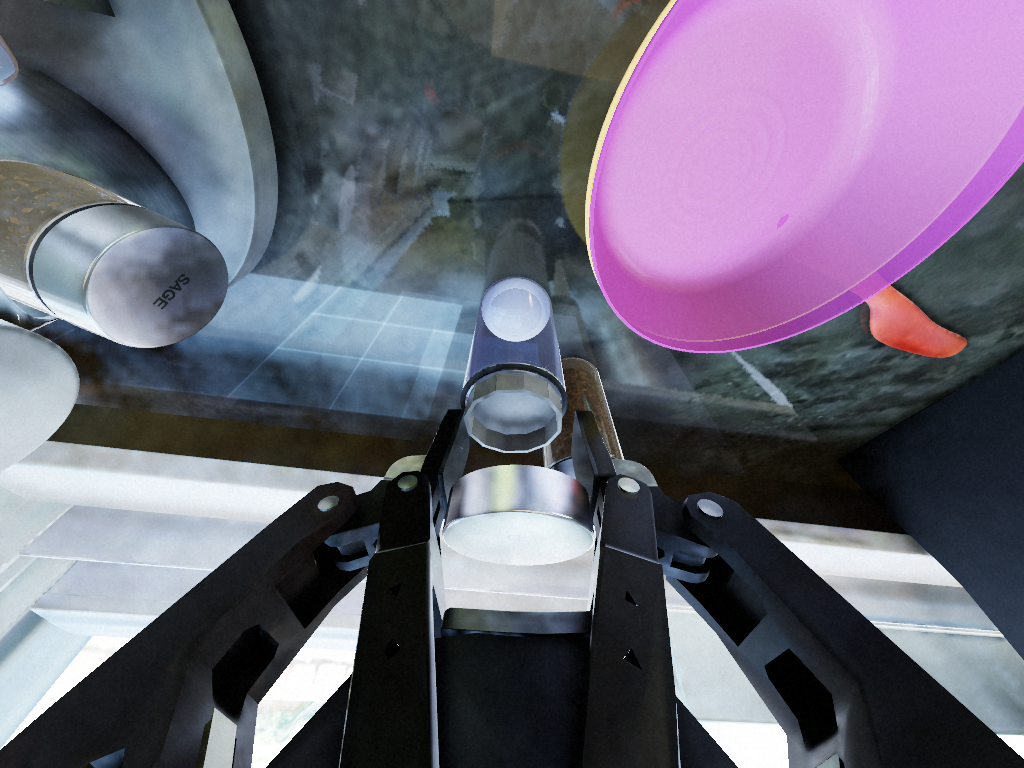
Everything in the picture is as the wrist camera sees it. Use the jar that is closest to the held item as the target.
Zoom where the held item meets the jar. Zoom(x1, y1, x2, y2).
zoom(390, 360, 610, 580)
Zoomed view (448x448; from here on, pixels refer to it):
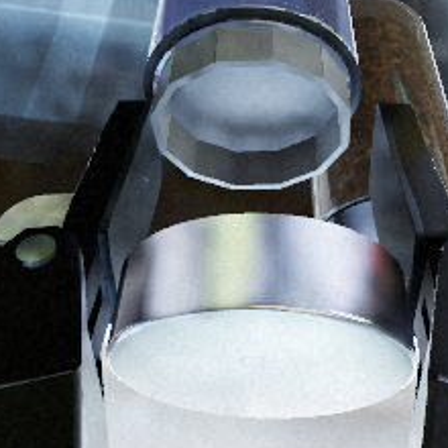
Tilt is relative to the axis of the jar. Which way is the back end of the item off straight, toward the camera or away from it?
Away from the camera, by 2°.
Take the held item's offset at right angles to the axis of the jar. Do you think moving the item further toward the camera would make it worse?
No
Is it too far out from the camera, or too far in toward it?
Too far out from the camera, 2.9 mm.
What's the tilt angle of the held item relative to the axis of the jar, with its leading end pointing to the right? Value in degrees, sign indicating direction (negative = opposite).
1
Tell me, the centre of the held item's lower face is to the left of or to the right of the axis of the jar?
Right
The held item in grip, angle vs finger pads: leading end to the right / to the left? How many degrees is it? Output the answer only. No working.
0°
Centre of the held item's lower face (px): (261, 286)
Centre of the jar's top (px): (251, 132)
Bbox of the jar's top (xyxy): [150, 59, 350, 190]
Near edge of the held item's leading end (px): (264, 212)
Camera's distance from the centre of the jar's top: 11.5 cm
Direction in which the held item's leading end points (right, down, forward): [0.03, -0.69, 0.72]
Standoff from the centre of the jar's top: 28.5 mm
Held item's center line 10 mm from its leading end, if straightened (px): (261, 353)
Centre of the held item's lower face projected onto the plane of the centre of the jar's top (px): (262, 142)
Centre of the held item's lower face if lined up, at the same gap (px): (247, 277)
